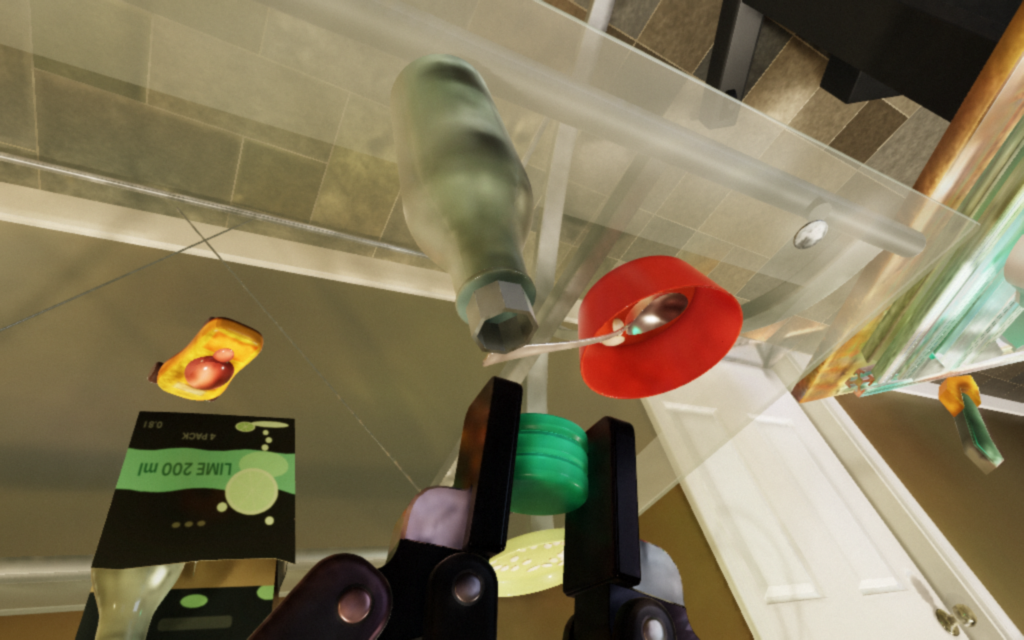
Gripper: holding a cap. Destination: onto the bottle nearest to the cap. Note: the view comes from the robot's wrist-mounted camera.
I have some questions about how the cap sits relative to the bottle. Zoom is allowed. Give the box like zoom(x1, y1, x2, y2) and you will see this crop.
zoom(320, 290, 660, 630)
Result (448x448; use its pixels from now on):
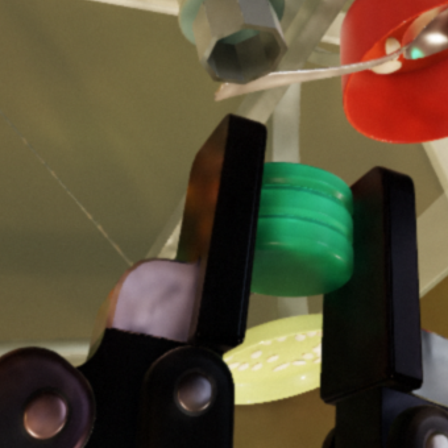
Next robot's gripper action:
Tilt the cap's tail end 17° to the right, pivoting on its leading end. Then guide it straight on.
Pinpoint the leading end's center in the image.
(285, 194)
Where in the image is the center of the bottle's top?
(244, 55)
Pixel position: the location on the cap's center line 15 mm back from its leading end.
(281, 271)
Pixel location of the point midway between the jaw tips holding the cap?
(302, 166)
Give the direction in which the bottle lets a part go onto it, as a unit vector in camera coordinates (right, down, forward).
[-0.21, -0.70, 0.68]
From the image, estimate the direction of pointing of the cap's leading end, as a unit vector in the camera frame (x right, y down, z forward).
[0.08, -0.77, 0.63]
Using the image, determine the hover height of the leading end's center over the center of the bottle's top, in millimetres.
36.6 mm
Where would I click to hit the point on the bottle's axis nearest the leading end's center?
(283, 194)
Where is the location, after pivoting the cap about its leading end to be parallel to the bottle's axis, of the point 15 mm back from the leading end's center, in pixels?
(306, 267)
